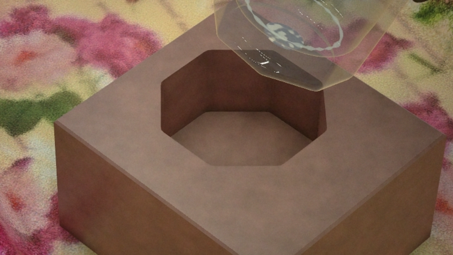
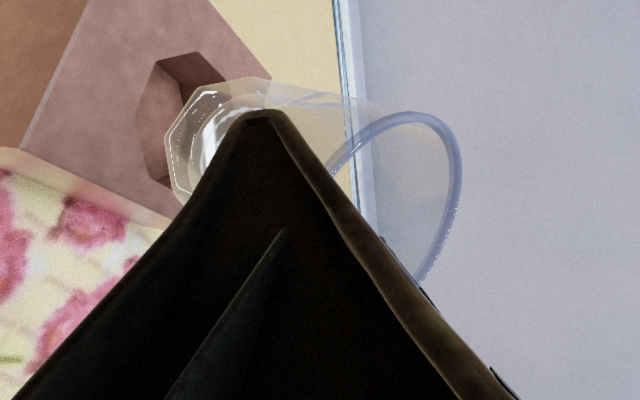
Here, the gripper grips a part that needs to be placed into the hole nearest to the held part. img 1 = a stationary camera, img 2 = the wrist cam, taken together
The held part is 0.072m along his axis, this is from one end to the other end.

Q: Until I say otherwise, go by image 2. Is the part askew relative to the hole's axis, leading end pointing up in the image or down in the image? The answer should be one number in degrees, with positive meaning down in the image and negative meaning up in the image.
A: -15

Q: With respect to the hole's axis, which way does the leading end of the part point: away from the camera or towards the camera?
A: Away

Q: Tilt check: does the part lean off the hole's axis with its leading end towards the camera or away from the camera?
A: Away

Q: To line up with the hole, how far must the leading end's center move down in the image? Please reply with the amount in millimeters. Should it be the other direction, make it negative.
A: -6.3

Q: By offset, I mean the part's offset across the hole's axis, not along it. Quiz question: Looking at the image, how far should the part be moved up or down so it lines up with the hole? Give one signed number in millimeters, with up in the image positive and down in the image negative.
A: +6.3 mm

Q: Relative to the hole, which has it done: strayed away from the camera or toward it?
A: toward

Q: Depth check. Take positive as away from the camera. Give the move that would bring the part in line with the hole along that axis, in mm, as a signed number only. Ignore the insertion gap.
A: +9.3
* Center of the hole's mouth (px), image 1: [242, 105]
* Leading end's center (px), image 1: [280, 42]
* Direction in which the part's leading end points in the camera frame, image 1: [-0.39, 0.75, 0.53]
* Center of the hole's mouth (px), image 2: [192, 125]
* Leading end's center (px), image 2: [228, 145]
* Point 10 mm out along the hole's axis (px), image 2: [213, 127]
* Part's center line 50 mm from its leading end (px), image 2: [324, 204]
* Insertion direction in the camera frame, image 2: [-0.89, -0.12, 0.45]
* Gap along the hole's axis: 25.0 mm
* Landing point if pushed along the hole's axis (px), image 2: [174, 141]
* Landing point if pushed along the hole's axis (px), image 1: [276, 100]
